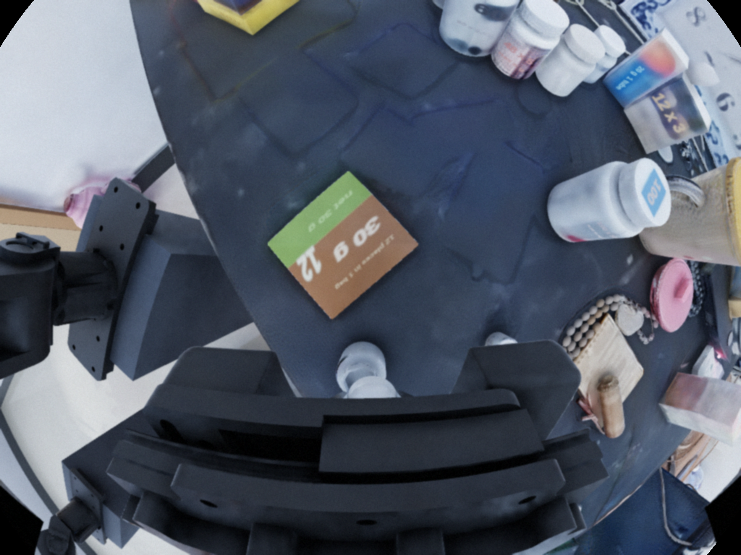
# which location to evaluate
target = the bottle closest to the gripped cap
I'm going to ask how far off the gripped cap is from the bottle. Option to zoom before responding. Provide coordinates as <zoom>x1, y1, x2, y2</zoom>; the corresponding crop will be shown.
<zoom>310, 320, 430, 440</zoom>
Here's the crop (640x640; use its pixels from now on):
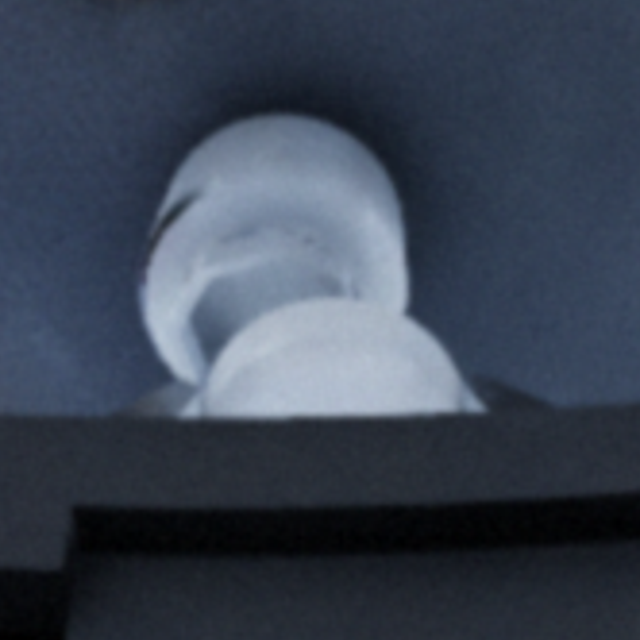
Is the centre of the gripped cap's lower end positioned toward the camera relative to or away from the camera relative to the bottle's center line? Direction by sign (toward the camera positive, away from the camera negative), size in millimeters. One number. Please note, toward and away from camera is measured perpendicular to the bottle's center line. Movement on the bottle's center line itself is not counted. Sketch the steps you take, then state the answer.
Leading end at (333, 412), bottle at (266, 341)
Gap along the axis ≈ 13.3 mm
Pushed straight on, it lands at (334, 361)
Its miss has a component of 16.4 px away from the camera
Scale that way ≈ 8.15 px/mm
Offset = 16.4 / 8.15 = 2.0 mm
=> -2.0
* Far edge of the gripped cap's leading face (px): (325, 523)
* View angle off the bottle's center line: 23°
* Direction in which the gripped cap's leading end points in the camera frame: [0.00, -0.05, 1.00]
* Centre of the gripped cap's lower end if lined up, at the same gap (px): (260, 390)
